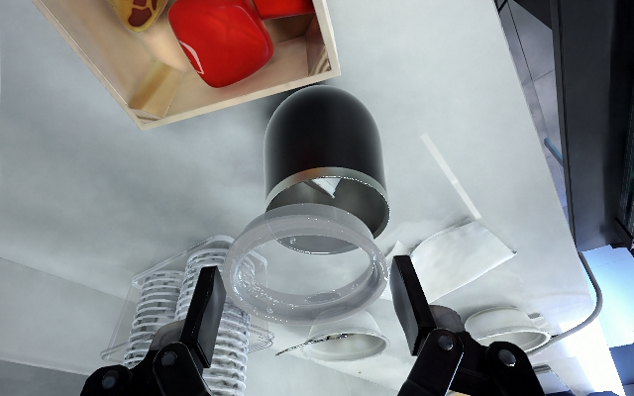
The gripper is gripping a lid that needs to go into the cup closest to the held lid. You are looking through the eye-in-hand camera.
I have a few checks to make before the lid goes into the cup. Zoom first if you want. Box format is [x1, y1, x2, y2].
[140, 40, 470, 370]
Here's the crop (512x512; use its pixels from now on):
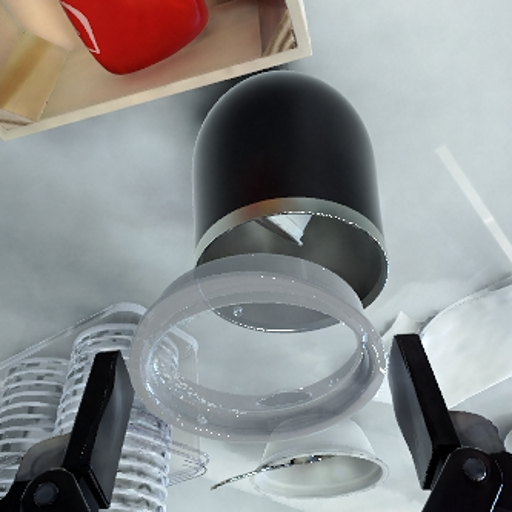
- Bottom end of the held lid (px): (259, 334)
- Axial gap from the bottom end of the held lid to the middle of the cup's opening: 35.2 mm
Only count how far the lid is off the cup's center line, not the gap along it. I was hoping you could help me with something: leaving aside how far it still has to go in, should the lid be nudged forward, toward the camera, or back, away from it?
back
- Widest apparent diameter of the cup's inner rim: 186 px
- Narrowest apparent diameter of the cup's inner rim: 115 px
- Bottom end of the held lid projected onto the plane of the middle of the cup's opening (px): (258, 254)
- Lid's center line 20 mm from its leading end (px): (260, 385)
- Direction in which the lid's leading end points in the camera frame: [-0.04, -0.64, 0.77]
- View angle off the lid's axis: 50 deg
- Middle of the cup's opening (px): (291, 281)
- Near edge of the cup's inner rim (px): (290, 214)
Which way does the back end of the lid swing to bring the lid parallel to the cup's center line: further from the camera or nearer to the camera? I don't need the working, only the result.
Further
